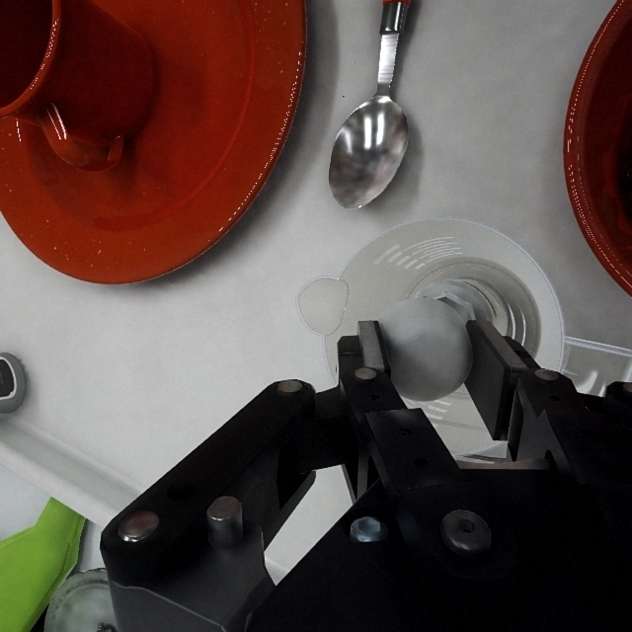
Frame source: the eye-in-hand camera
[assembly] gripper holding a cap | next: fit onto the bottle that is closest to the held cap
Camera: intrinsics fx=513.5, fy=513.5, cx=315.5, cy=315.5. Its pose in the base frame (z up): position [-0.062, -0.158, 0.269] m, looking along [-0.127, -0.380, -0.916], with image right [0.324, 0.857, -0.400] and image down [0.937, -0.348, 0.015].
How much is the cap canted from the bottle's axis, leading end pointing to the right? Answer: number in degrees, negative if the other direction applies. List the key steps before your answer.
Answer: Leading end at (418, 343)
10 mm back along its center line: (424, 356)
If it were straight, that would be at (411, 345)
The difference has a component of 11.7 px to the right
At about 3.18 px/mm, that's 11.7 / 3.18 = 3.7 mm
Its tail end leans asin(3.7 / 10) = 22° that way, so its leading end points to the left
Answer: -22

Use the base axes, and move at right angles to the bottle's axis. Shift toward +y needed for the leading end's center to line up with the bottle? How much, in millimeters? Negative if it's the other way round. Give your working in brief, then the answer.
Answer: Move to the right ≈ 2.1 mm, along [0.35, 0.94, 0.00]
Move toward the bottom of the picture ≈ -4.8 mm, along [0.94, -0.35, 0.00]
y: 2.1 × 0.94 + -4.8 × -0.35 = 3.7 mm
Answer: +3.7

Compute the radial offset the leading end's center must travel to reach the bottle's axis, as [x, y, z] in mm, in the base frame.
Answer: [-3.8, 3.6, 0.0]

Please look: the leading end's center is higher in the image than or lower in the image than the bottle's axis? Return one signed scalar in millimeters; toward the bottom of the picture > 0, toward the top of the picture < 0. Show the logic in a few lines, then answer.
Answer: Leading end at (418, 343), bottle at (438, 326)
Gap along the axis ≈ 25.5 mm
Pushed straight on, it lands at (433, 339)
Its miss has a component of 12.9 px toward the bottom of the picture
Scale that way ≈ 2.66 px/mm
Offset = 12.9 / 2.66 = 4.8 mm
Answer: +4.8

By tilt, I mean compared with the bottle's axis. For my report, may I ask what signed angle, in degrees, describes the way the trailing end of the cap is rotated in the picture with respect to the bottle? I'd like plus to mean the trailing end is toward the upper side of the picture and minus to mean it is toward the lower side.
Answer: -20°

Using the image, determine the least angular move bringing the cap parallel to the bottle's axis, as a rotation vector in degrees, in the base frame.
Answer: [13, -27, 0]

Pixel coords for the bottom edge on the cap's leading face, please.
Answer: (415, 386)

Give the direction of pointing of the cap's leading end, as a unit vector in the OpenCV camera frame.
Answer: [0.01, -0.36, 0.93]
